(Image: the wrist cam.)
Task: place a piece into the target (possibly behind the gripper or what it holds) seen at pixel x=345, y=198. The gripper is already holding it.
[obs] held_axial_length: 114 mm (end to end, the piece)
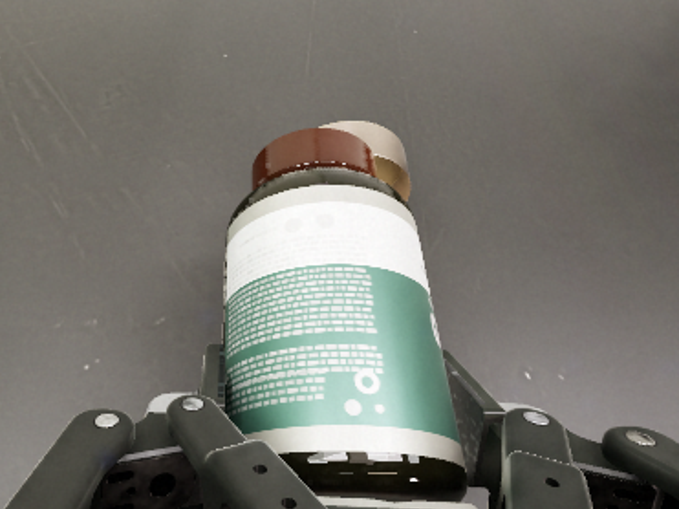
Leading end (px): [312, 172]
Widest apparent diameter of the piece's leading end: 123 px
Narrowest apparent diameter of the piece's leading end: 79 px
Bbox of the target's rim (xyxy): [283, 154, 409, 234]
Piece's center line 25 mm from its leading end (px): [316, 226]
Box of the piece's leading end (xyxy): [251, 127, 374, 208]
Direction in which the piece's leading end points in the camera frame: [0.04, -0.85, 0.52]
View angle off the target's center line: 50°
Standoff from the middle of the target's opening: 8.1 mm
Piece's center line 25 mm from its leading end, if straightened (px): [317, 224]
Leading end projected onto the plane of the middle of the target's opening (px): [310, 156]
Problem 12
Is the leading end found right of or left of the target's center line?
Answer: Left
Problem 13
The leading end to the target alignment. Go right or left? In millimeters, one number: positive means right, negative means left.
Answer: 11.5
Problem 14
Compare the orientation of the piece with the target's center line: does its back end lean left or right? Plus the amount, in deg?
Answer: 1° left
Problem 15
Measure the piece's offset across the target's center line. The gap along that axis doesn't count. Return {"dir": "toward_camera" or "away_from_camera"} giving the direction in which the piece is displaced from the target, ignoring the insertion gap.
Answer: {"dir": "toward_camera"}
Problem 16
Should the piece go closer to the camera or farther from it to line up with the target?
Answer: Farther
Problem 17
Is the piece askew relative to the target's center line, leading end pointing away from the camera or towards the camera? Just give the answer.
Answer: Towards
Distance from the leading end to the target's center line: 29.8 mm
